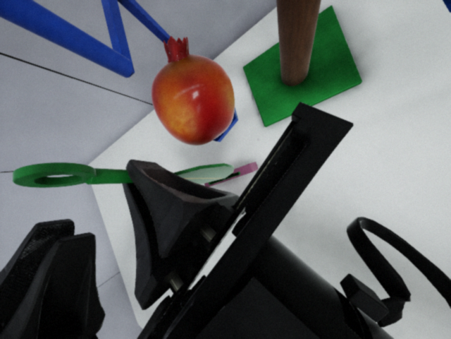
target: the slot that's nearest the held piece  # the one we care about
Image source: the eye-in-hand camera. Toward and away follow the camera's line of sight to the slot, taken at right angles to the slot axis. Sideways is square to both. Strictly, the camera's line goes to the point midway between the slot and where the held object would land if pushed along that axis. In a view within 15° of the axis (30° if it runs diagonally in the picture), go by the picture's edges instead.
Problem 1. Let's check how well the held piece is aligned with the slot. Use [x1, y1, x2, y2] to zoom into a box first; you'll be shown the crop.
[90, 109, 320, 339]
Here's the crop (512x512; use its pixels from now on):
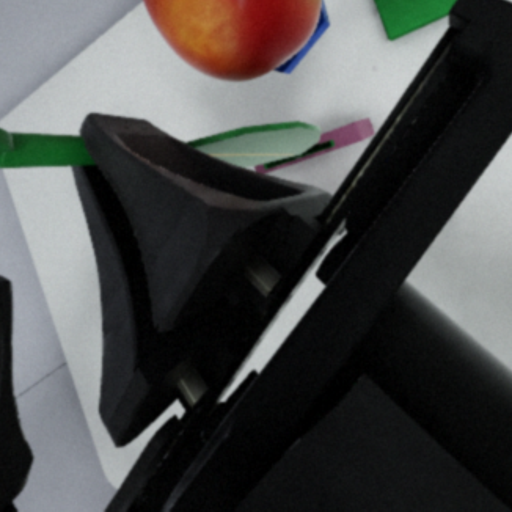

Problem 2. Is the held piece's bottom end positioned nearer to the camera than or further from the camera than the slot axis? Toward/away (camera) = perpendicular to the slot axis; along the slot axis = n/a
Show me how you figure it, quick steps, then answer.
Leading end at (300,152), slot at (297,155)
Gap along the axis ≈ 5.3 mm
Pushed straight in, it lands at (303,151)
Its miss has a component of 7.2 px nearer to the camera
Scale that way ≈ 1.19 px/mm
Offset = 7.2 / 1.19 = 6.1 mm
Final answer: Nearer

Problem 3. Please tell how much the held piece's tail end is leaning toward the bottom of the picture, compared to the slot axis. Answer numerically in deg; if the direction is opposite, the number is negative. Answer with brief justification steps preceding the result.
Leading end at (300,152)
50 mm back along its center line: (263,152)
If it were straight, that would be at (264,166)
The difference has a component of 14.0 px toward the top of the picture
At about 1.7 px/mm, that's 14.0 / 1.7 = 8.2 mm
Its tail end leans asin(8.2 / 50) = 9° that way, so its leading end points toward the bottom of the picture
Final answer: -9

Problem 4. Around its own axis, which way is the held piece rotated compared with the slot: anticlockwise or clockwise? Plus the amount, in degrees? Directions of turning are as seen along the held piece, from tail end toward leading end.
1° anticlockwise
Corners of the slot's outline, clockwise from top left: (265,163), (330,140), (332,146), (267,168)
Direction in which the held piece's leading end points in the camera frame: [0.43, 0.05, 0.90]
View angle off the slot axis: 27°
